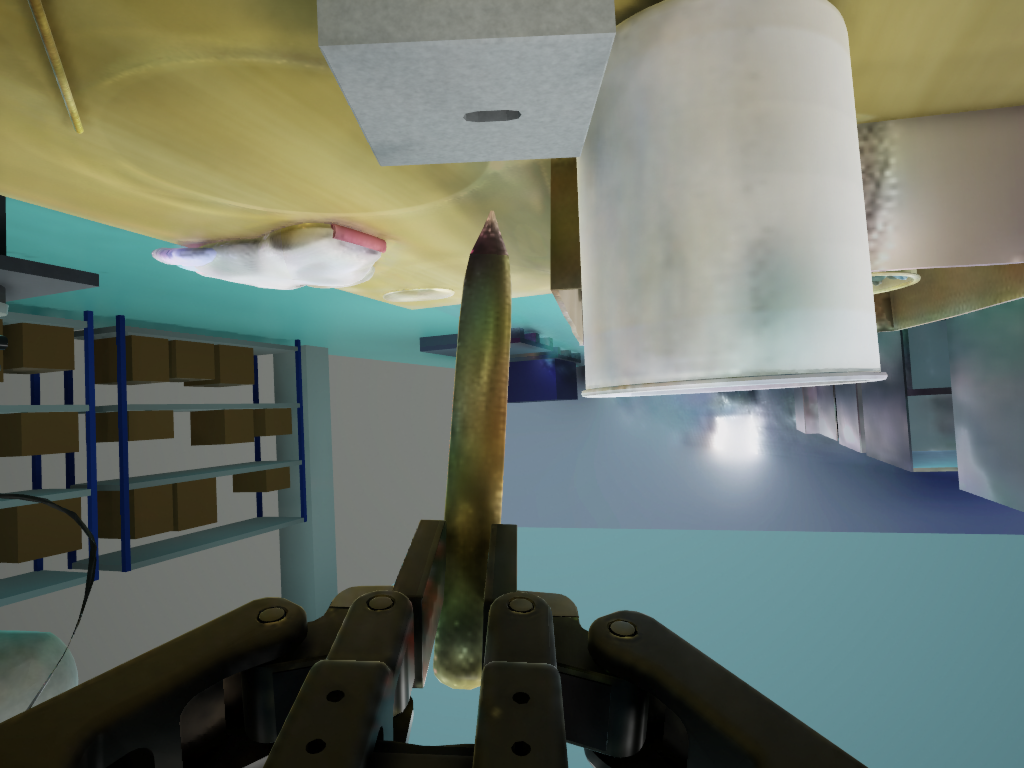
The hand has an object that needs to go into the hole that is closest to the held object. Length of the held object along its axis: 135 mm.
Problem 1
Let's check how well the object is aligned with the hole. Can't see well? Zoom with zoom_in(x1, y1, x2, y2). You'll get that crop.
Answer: zoom_in(210, 50, 610, 450)
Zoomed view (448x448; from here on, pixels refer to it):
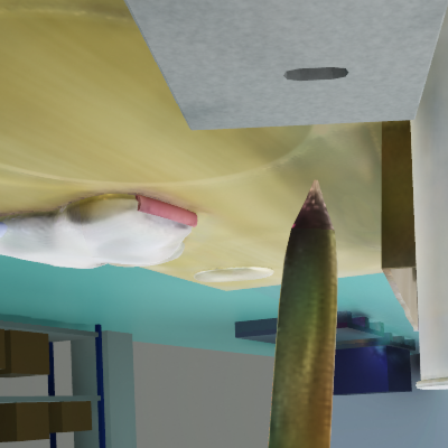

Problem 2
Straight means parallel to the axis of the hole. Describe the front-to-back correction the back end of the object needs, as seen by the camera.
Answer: Leaning away from the camera

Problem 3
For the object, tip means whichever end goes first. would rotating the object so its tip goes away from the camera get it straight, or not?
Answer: no

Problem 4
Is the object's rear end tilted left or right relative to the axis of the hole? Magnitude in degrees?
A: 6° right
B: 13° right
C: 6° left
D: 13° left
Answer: C

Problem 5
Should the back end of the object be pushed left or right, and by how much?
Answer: Right, 6°

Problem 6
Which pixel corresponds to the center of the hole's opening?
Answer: (316, 74)

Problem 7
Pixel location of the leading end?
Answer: (316, 179)

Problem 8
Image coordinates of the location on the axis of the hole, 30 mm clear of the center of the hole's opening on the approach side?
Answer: (321, 180)

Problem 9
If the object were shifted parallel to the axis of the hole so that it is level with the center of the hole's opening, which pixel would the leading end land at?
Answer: (310, 74)

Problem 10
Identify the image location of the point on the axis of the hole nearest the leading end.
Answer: (321, 179)
